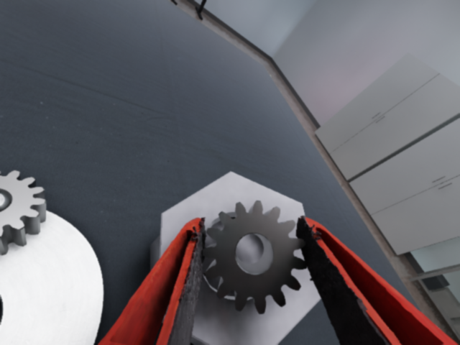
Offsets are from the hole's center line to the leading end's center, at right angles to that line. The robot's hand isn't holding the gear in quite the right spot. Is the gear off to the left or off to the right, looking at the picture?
It's off to the right.
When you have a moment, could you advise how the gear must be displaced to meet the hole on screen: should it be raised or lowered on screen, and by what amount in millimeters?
Lowered, 1.6 mm
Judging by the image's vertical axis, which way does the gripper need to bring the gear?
Down
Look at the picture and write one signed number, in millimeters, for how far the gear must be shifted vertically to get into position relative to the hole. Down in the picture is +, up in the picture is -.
+1.6 mm
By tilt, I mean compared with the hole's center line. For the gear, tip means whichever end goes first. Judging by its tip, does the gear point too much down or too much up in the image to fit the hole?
up
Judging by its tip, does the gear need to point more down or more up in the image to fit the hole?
down
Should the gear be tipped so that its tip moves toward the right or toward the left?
Its tip should move toward the left.
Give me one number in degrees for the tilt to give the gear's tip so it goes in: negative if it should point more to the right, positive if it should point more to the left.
+6°
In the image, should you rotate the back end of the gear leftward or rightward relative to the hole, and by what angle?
Rightward, 6°
